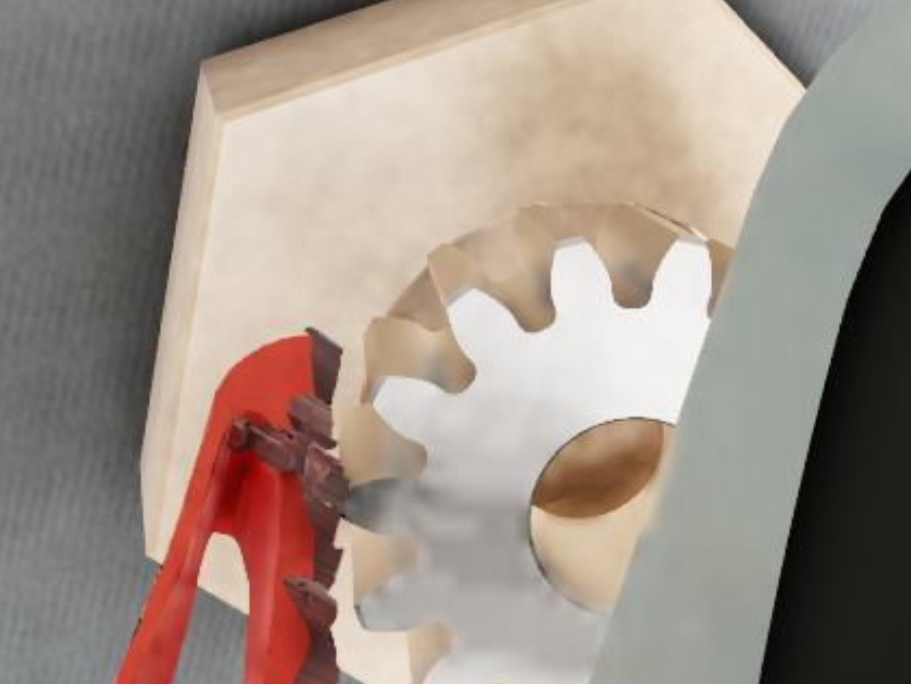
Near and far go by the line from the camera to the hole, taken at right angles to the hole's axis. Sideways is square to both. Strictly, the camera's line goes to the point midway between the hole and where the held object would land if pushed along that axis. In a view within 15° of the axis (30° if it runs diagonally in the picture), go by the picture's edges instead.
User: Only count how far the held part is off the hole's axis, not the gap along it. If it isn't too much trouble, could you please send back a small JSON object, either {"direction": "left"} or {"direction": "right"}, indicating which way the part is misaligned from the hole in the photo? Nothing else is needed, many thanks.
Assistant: {"direction": "left"}

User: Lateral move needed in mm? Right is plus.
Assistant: 1.2 mm

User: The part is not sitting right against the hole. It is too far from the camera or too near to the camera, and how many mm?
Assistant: Too near to the camera, by 7.5 mm.

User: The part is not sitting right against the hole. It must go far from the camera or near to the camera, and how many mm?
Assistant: Far from the camera, by 7.5 mm.

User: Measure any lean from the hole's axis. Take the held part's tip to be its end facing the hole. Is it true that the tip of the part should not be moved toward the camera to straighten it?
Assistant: No
